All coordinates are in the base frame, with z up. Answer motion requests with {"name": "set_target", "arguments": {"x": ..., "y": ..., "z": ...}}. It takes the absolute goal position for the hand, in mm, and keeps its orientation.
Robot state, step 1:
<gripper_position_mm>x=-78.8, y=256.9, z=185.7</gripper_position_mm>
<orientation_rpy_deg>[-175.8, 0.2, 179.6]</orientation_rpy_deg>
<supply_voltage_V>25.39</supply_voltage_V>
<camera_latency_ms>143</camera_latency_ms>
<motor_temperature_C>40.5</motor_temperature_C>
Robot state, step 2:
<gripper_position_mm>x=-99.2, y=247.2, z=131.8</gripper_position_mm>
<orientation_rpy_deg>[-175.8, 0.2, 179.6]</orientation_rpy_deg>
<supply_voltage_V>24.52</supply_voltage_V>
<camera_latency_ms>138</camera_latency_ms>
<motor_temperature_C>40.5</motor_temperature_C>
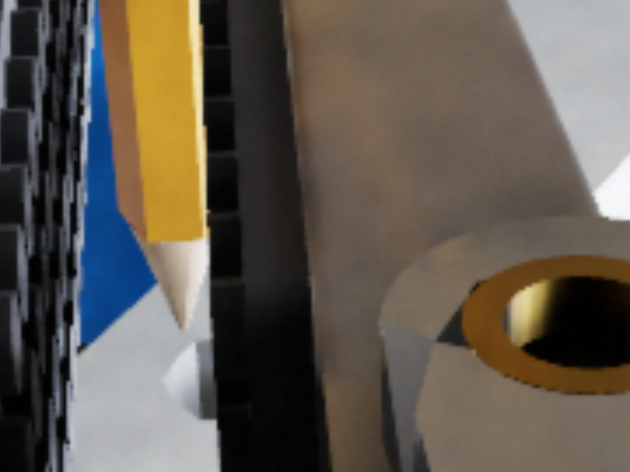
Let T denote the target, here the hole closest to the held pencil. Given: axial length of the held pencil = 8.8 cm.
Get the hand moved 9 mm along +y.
{"name": "set_target", "arguments": {"x": -99.2, "y": 256.2, "z": 131.8}}
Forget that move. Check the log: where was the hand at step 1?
x=-78.8, y=256.9, z=185.7
